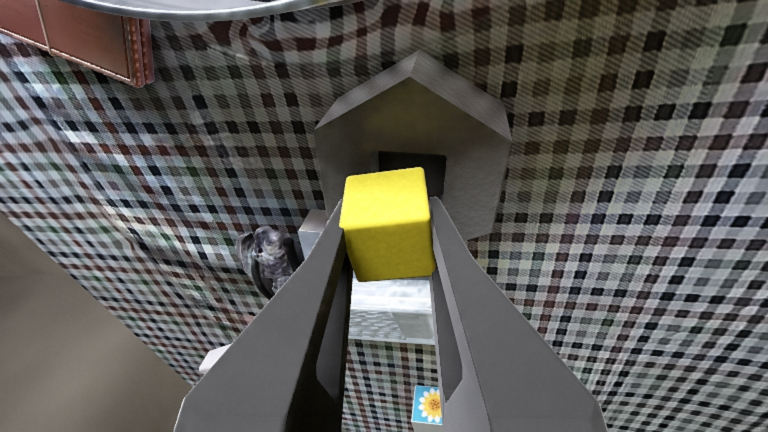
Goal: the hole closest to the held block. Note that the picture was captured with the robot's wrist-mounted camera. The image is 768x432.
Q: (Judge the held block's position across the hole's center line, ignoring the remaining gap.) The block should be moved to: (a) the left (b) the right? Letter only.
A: b
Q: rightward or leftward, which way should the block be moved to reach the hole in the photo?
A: rightward
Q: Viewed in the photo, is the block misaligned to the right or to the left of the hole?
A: Left
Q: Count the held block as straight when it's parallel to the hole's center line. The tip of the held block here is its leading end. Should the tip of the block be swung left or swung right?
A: It should be swung right.
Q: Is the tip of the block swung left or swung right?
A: It's swung left.
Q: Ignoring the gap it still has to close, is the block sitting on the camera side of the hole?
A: Yes
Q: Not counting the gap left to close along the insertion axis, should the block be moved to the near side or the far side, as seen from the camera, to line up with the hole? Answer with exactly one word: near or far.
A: far
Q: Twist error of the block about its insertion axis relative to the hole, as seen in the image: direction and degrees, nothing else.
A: counterclockwise 8°
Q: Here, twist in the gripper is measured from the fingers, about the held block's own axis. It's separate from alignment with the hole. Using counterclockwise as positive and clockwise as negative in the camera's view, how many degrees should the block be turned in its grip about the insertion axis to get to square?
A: -8°
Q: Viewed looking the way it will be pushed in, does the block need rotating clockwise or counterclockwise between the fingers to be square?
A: clockwise
